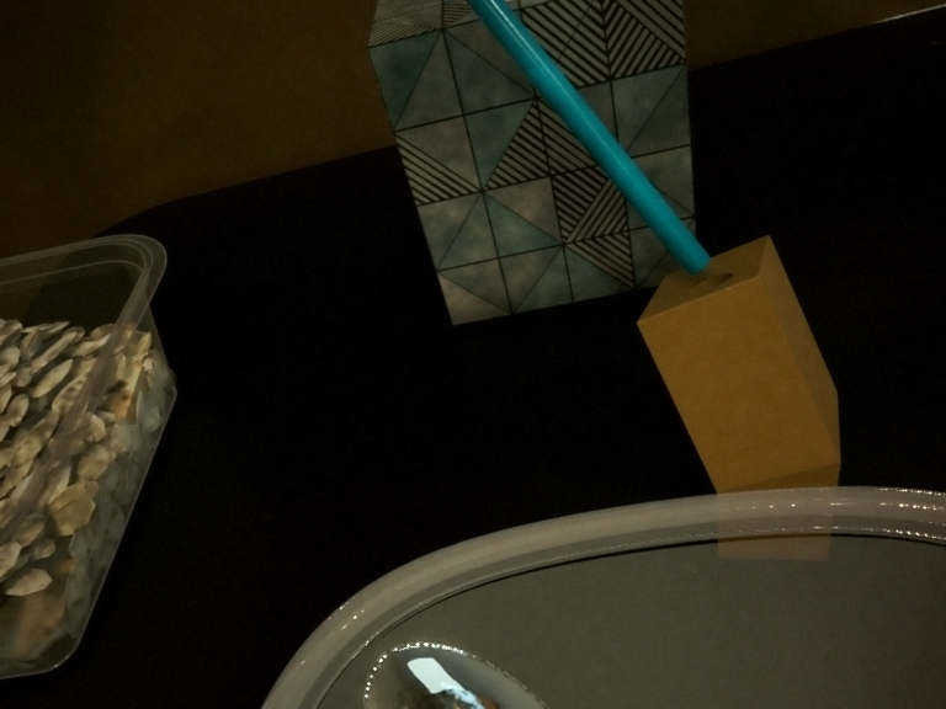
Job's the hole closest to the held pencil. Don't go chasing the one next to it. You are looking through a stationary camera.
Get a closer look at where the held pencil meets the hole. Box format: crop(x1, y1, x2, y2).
crop(580, 160, 770, 350)
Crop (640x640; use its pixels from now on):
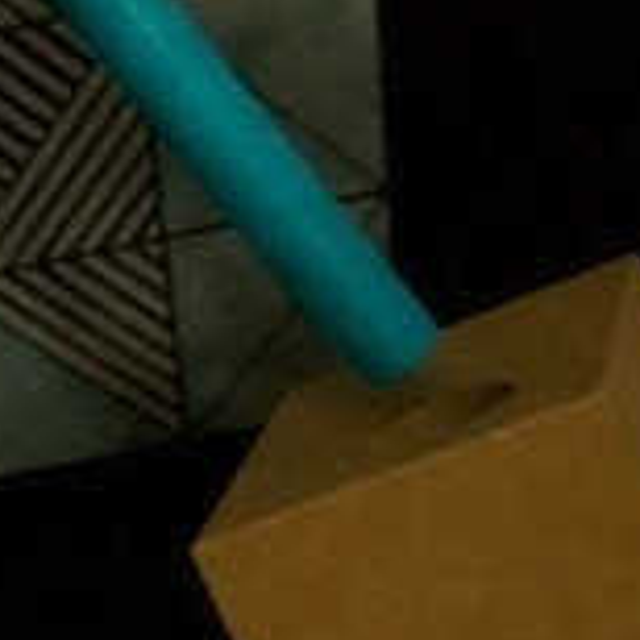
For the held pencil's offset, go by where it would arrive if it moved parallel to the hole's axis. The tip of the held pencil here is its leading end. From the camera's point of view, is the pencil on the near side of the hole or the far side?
The far side.
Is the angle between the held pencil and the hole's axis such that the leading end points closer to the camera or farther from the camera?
farther
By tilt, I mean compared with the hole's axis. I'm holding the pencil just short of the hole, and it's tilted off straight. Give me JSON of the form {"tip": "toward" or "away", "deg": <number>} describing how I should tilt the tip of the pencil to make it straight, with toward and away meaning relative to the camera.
{"tip": "toward", "deg": 6.3}
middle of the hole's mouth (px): (439, 417)
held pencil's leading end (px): (407, 365)
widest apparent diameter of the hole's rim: 163 px
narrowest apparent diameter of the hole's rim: 33 px
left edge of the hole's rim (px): (365, 449)
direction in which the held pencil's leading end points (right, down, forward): [0.66, 0.72, 0.19]
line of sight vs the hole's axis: 77.6 deg
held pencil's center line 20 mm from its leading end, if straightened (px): (305, 139)
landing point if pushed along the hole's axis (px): (428, 412)
